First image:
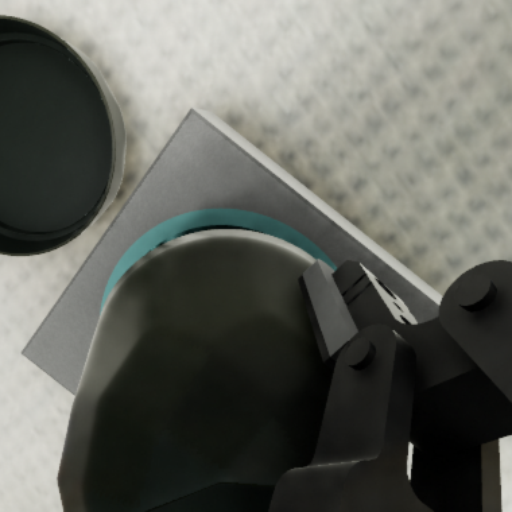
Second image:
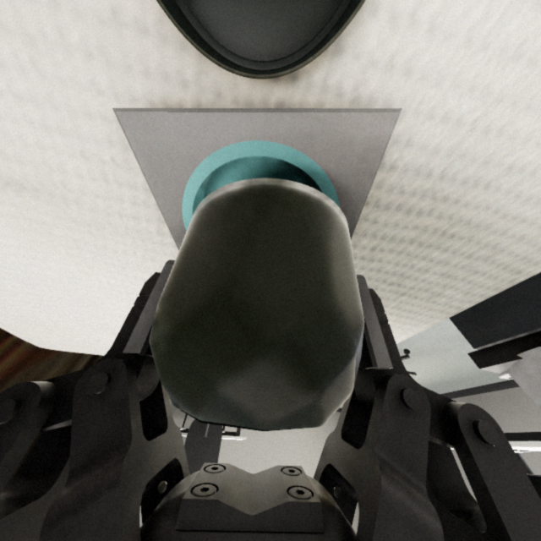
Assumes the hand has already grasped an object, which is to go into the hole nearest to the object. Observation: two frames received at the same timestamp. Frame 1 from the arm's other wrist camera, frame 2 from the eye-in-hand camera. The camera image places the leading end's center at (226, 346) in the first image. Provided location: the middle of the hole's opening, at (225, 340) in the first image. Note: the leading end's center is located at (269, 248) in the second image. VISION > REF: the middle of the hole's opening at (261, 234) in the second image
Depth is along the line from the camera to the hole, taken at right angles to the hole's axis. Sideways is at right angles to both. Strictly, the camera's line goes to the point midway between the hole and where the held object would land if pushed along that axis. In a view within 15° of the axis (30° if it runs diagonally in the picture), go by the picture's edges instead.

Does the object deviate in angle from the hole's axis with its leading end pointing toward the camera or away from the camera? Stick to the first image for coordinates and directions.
toward
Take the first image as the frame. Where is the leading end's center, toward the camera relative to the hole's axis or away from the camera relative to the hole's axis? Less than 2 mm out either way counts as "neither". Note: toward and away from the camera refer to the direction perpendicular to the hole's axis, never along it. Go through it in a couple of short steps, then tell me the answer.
The first image: leading end at (226, 346), hole at (225, 340)
The second image: leading end at (269, 248), hole at (261, 234)
Let g be the gap along the axis, d the offset away from the first image's camera, and s the offset to the right in the first image
s ≈ 1.0 mm
In the first image it looks 1.5 mm out along the axis: 0.45 g + 0.89 d - 0.01 s = 1.5
In the second image it looks 5.2 mm across the axis (right is positive): -0.89 d + 0.45 s = 5.2
Solving: g = 13.9 mm, d = -5.3 mm
=> toward
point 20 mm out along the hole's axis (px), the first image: (213, 370)
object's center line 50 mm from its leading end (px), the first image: (235, 496)
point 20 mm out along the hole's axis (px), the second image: (258, 256)
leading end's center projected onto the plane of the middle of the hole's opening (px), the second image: (270, 234)
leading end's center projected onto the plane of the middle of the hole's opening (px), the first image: (234, 328)
